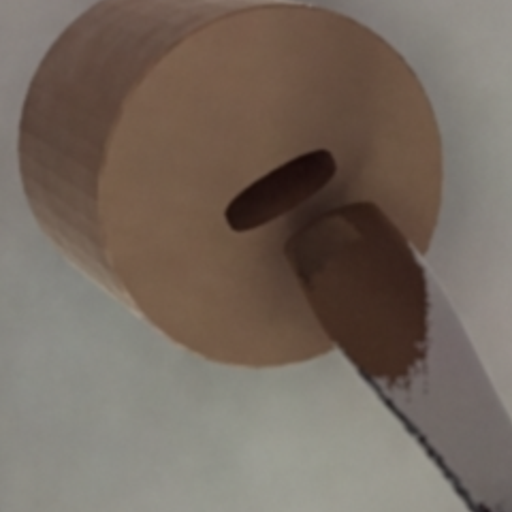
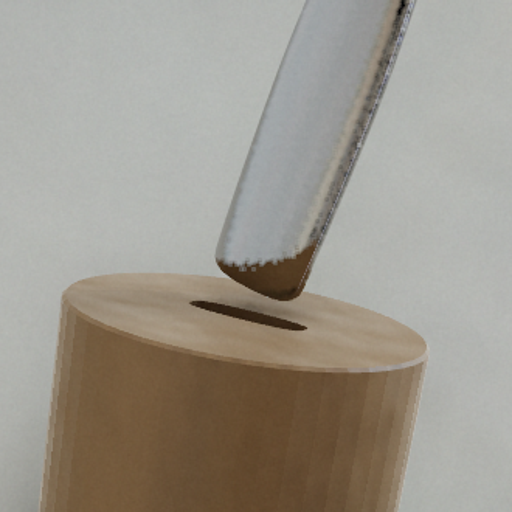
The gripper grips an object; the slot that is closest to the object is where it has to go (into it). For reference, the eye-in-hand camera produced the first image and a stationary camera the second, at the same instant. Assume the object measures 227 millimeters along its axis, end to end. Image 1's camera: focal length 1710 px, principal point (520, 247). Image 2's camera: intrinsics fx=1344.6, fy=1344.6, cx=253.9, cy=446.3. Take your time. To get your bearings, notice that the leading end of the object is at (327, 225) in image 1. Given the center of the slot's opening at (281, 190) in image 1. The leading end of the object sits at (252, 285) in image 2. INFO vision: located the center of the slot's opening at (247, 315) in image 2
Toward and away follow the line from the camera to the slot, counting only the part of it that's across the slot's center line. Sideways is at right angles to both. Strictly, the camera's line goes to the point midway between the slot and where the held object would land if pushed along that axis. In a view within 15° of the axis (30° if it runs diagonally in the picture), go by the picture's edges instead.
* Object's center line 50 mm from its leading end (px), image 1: (396, 325)
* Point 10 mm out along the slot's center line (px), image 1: (304, 201)
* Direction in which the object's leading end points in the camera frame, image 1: [-0.31, -0.31, 0.90]
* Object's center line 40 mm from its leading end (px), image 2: (332, 74)
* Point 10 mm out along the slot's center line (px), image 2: (256, 259)
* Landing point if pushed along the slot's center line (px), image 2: (249, 304)
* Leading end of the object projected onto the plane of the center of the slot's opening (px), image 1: (319, 221)
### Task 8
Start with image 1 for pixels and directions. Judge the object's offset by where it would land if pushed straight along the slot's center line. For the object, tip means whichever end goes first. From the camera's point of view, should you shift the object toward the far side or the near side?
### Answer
The near side
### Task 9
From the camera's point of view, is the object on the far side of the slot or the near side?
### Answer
The far side
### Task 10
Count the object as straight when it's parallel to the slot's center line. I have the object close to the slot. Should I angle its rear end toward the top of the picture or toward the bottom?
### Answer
Top
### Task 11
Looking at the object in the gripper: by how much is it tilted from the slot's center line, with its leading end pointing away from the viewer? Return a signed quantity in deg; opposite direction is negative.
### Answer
9
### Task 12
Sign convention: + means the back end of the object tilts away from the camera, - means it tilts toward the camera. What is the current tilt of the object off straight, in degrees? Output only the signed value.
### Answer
-9
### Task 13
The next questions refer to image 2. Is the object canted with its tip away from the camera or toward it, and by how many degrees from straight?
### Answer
Tip away from the camera, 7°
